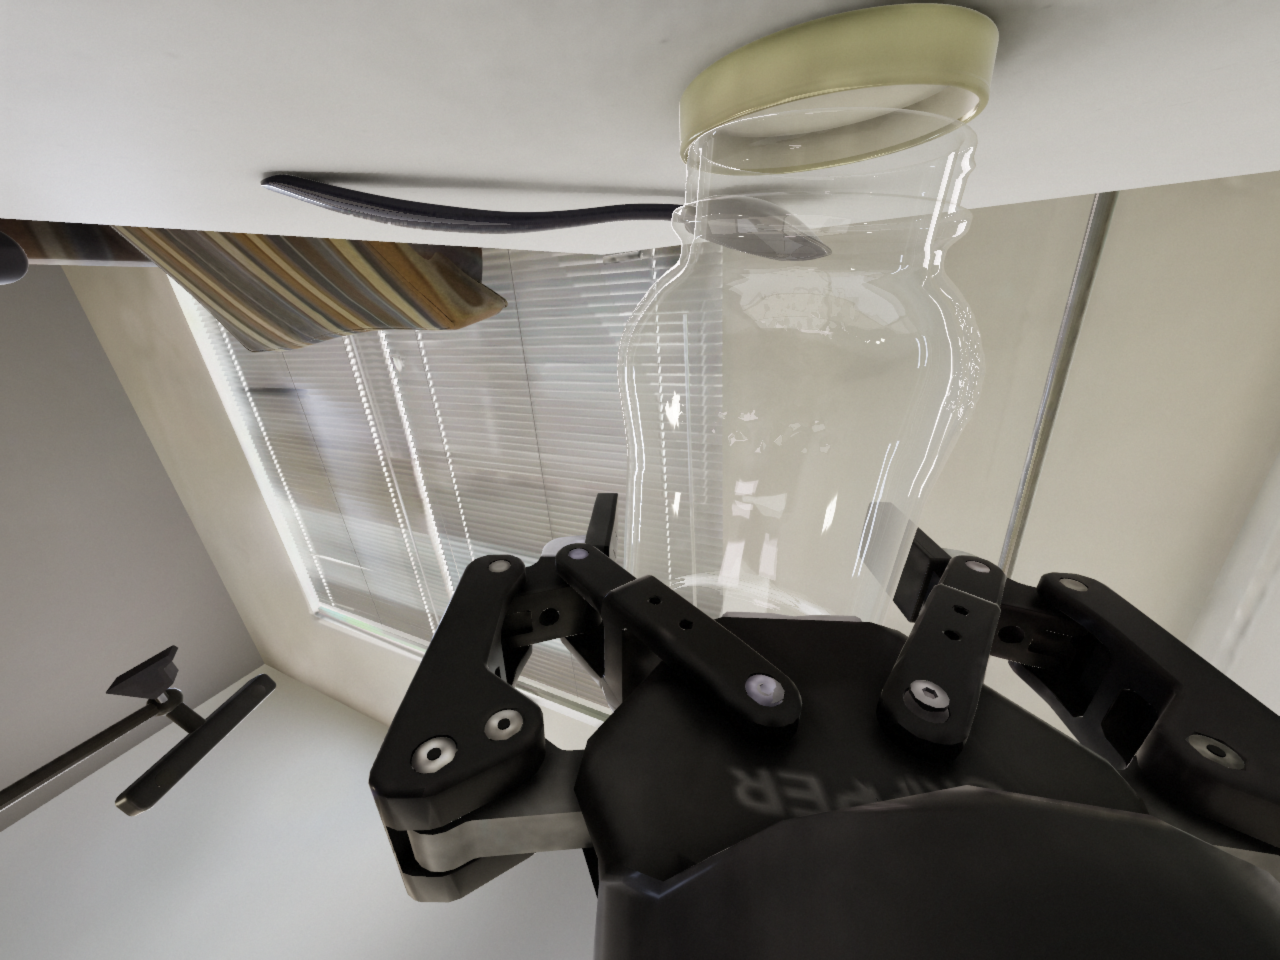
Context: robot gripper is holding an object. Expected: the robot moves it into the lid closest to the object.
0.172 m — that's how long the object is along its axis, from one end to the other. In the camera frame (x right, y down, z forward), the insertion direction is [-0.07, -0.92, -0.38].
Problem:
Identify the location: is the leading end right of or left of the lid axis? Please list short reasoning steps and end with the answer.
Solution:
Leading end at (821, 149), lid at (817, 141)
Gap along the axis ≈ 4.1 mm
Pushed straight in, it lands at (822, 127)
Its miss has a component of 4.1 px right
Scale that way ≈ 4.77 px/mm
Offset = 4.1 / 4.77 = 0.9 mm
So: Right

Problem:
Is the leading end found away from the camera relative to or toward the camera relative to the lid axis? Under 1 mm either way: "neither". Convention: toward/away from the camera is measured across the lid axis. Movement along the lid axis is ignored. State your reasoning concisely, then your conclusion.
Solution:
Leading end at (821, 149), lid at (817, 141)
Gap along the axis ≈ 4.1 mm
Pushed straight in, it lands at (822, 127)
Its miss has a component of 13.2 px toward the camera
Scale that way ≈ 1.2 px/mm
Offset = 13.2 / 1.2 = 11.0 mm
So: Toward

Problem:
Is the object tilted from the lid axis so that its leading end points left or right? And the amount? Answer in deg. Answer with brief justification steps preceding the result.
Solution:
Leading end at (821, 149)
50 mm back along its center line: (782, 376)
If it were straight, that would be at (806, 377)
The difference has a component of 23.3 px left
At about 3.98 px/mm, that's 23.3 / 3.98 = 5.9 mm
Its back end leans asin(5.9 / 50) = 7° that way, so its leading end points right
So: 7° right
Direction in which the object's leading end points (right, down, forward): [0.04, -0.91, -0.41]
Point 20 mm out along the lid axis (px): (811, 235)
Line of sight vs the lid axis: 78°
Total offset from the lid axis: 11.1 mm
